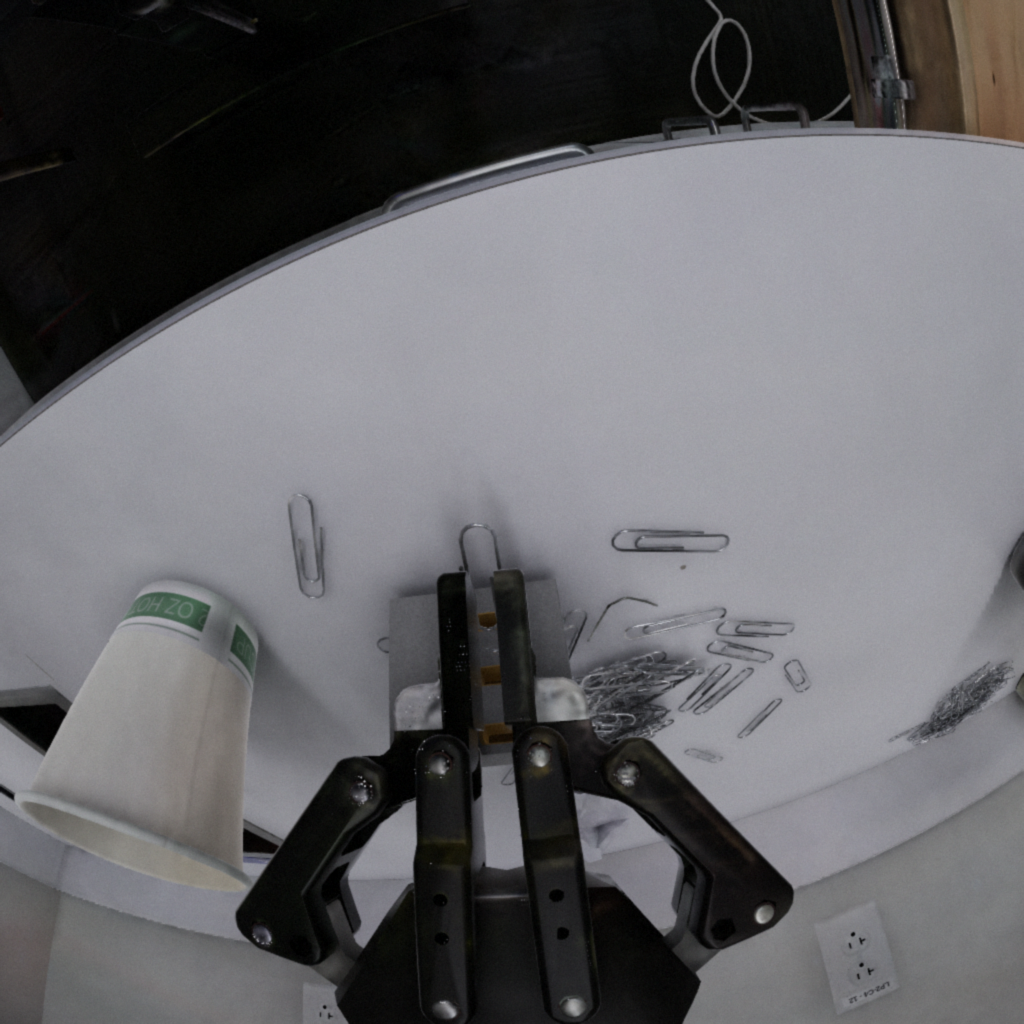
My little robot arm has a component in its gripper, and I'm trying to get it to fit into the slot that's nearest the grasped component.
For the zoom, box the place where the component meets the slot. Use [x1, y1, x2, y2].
[410, 520, 590, 700]
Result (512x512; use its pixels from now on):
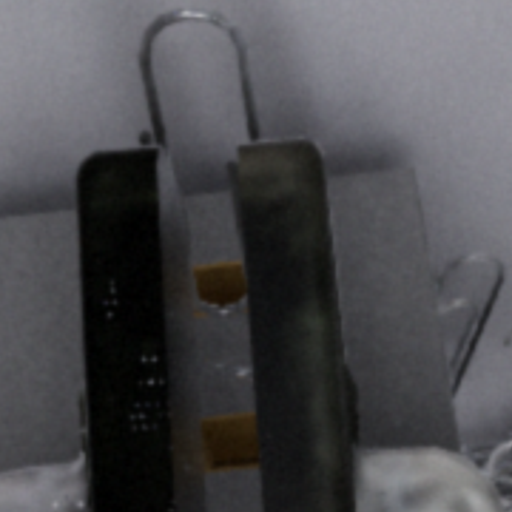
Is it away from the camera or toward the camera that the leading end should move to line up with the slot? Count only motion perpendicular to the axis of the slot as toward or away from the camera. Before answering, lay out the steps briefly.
Leading end at (244,375), slot at (261,439)
Gap along the axis ≈ 12.9 mm
Pushed straight in, it lands at (257,416)
Its miss has a component of 22.6 px away from the camera
Scale that way ≈ 8.39 px/mm
Offset = 22.6 / 8.39 = 2.7 mm
So: toward
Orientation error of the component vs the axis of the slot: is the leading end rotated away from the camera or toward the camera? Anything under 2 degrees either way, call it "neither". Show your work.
If it were straight, the component would be seen about 22° from end-on
It's seen about 37° from end-on
Its tail end leans 37 - 22 = 15° away from the camera, so its leading end points toward the camera
So: toward
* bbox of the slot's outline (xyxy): [191, 406, 332, 471]
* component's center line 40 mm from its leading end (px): (192,92)
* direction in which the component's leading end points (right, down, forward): [0.09, 0.78, 0.62]
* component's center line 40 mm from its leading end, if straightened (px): (189,194)
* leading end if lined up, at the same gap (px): (248,399)
